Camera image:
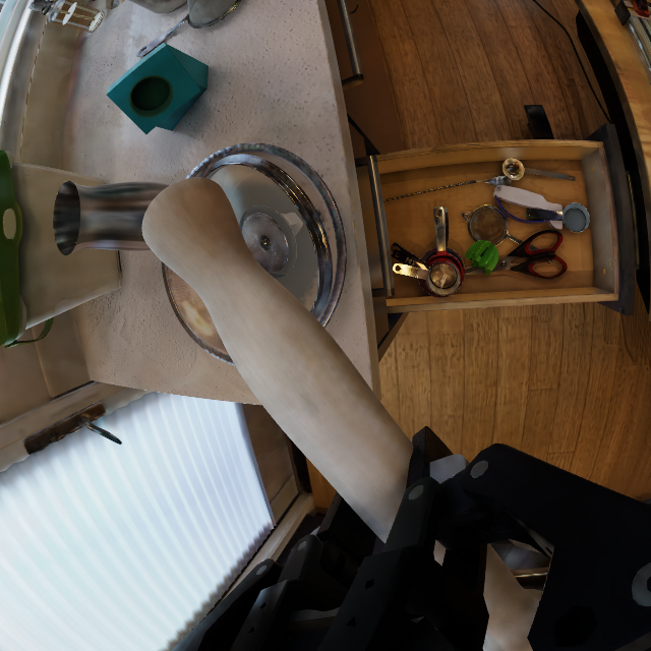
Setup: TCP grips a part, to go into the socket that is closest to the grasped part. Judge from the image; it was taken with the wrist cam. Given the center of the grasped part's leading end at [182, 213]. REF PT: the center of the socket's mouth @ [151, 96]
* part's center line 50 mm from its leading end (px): [232, 284]
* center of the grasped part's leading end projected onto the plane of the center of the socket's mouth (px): [153, 97]
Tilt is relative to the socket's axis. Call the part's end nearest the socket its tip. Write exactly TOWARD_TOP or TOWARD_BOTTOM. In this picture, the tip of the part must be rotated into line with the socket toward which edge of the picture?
TOWARD_BOTTOM
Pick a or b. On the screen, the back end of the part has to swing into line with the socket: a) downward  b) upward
b
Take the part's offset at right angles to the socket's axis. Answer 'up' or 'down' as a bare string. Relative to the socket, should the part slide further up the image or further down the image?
up
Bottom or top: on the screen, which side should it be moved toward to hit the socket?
top
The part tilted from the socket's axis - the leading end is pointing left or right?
left
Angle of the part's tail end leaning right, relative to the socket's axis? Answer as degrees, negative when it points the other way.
11
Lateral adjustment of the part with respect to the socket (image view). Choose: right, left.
Left
